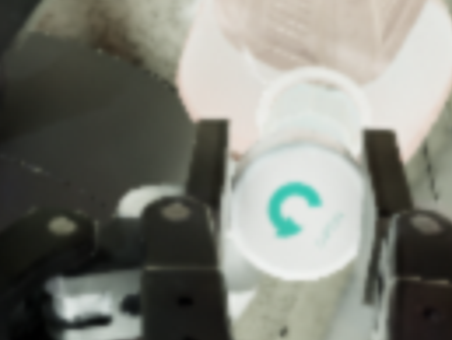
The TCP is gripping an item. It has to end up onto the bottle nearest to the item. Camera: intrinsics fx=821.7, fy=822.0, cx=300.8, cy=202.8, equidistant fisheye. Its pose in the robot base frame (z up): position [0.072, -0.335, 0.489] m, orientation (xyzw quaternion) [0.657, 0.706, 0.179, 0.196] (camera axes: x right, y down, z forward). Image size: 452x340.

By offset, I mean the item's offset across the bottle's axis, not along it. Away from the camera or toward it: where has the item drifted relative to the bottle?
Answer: Toward it

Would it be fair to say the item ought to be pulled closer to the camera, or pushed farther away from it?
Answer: pushed

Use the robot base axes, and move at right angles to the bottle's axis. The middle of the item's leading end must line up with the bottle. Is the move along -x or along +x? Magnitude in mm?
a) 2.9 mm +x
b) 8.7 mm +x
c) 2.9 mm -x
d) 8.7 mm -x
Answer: a

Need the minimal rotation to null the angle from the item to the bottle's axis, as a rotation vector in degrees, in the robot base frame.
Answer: [4, 19, 0]

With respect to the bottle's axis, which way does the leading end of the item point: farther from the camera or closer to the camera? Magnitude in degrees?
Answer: 19 degrees farther

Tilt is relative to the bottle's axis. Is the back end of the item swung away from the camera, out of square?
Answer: No

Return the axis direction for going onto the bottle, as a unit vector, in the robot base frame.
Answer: [0.00, 0.00, -1.00]
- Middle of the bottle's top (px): [307, 153]
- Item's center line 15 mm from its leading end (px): [300, 205]
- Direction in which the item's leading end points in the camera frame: [-0.04, -0.20, 0.98]
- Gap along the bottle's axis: 25.3 mm
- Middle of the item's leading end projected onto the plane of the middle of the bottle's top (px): [301, 143]
